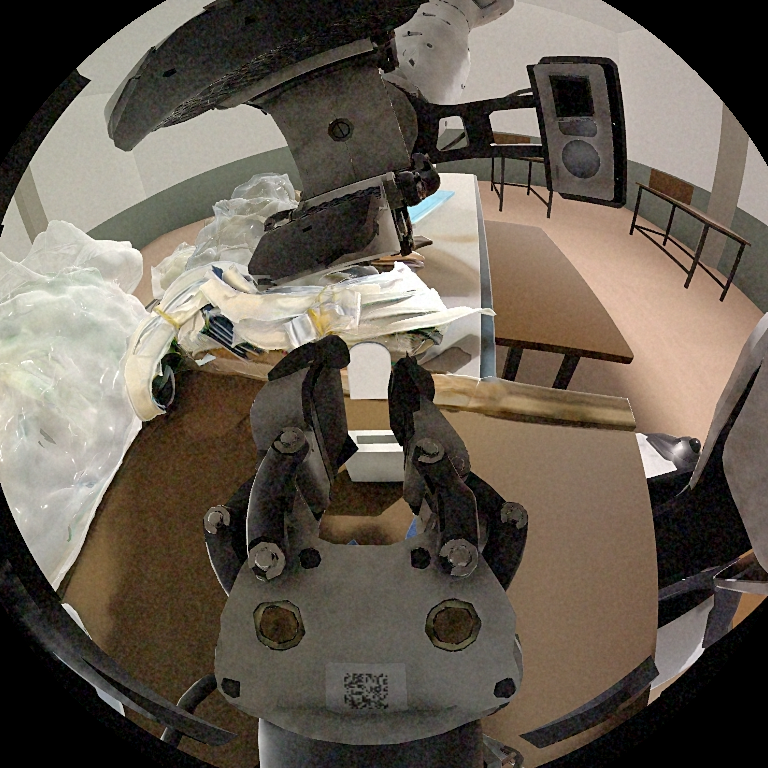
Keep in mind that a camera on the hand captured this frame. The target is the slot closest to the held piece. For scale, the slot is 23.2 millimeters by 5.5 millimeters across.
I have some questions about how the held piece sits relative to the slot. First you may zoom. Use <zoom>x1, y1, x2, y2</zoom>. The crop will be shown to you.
<zoom>270, 290, 450, 470</zoom>
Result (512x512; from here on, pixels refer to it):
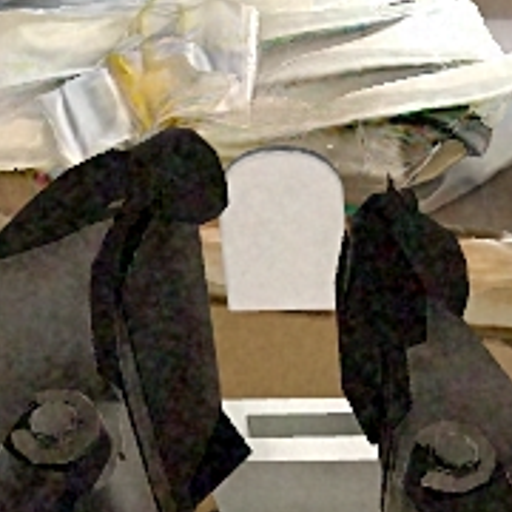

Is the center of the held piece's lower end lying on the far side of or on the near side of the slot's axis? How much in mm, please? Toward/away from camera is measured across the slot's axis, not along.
6 mm to the far side

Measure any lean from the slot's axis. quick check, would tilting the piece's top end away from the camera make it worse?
no

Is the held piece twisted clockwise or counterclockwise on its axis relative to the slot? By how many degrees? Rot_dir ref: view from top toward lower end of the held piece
4° counterclockwise

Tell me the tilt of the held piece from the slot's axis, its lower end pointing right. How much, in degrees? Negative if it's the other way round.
-4

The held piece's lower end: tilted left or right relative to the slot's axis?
Left

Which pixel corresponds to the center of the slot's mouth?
[304, 425]

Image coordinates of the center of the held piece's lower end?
[286, 306]

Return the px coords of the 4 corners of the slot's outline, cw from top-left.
[245, 414], [365, 411], [365, 436], [242, 438]

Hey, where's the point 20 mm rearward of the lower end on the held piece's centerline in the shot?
[282, 229]

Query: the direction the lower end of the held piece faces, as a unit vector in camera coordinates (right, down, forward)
[-0.01, 0.61, 0.79]

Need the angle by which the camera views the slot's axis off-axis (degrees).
34

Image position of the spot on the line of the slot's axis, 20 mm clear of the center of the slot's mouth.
[291, 361]

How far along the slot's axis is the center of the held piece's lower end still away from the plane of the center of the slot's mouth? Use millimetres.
28 mm

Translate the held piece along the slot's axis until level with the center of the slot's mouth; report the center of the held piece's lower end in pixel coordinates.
[304, 400]
